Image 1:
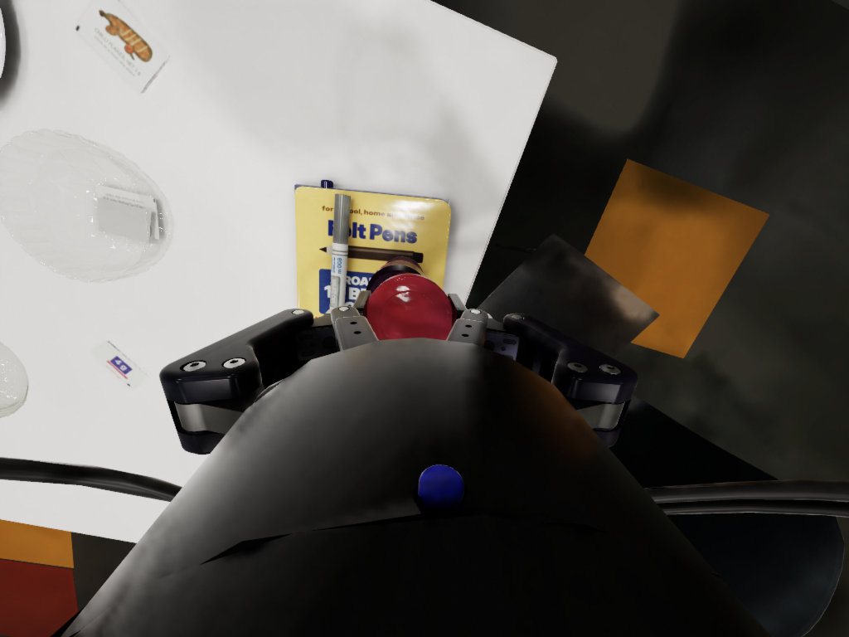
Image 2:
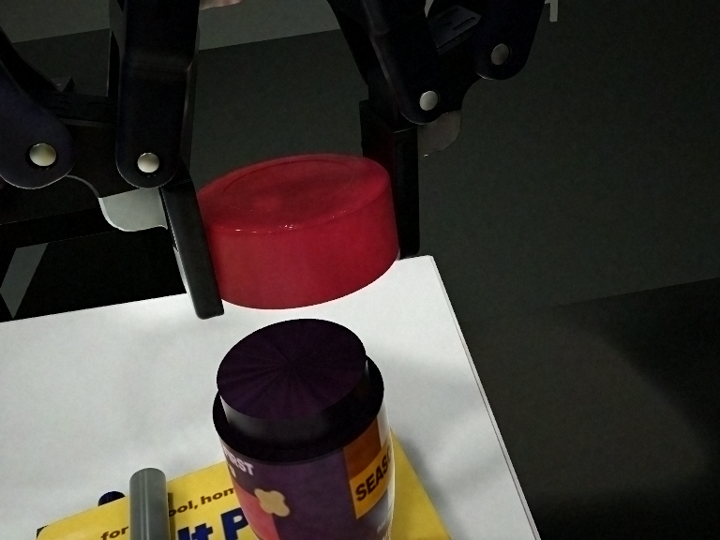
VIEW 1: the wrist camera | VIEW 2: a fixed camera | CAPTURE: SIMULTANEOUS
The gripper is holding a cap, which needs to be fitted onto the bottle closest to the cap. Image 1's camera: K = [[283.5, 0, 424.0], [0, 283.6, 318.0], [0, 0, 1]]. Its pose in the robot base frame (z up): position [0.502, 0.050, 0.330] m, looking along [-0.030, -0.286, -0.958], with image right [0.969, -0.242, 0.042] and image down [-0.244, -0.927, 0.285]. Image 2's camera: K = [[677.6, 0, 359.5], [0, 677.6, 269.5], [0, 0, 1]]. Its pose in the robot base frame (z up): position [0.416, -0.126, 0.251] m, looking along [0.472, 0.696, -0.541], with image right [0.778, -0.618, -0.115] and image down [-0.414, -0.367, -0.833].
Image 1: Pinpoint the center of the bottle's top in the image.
(397, 301)
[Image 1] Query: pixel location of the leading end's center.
(409, 313)
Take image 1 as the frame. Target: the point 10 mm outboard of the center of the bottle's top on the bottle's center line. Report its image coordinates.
(396, 304)
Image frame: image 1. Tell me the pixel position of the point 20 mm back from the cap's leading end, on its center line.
(409, 320)
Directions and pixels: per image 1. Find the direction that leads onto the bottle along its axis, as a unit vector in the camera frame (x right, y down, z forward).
[-0.04, -0.28, 0.96]
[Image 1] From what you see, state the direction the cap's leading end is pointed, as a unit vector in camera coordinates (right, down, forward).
[-0.06, -0.20, 0.98]
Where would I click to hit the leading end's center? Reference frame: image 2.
(303, 259)
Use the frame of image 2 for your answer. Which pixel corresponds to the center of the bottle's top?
(291, 364)
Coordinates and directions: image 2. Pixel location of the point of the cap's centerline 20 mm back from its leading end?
(288, 186)
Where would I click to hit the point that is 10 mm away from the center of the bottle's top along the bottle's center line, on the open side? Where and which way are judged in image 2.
(285, 336)
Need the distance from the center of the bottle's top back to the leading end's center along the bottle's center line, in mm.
32 mm
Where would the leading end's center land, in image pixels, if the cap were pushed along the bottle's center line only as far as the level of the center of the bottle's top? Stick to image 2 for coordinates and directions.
(321, 354)
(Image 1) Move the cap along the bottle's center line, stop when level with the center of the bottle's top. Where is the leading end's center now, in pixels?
(409, 301)
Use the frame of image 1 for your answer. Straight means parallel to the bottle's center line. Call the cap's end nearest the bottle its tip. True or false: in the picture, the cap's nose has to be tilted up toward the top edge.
True
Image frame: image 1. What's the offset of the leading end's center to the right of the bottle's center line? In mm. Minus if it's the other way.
9
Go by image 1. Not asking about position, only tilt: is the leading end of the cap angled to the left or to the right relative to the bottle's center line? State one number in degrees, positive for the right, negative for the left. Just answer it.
-0.9
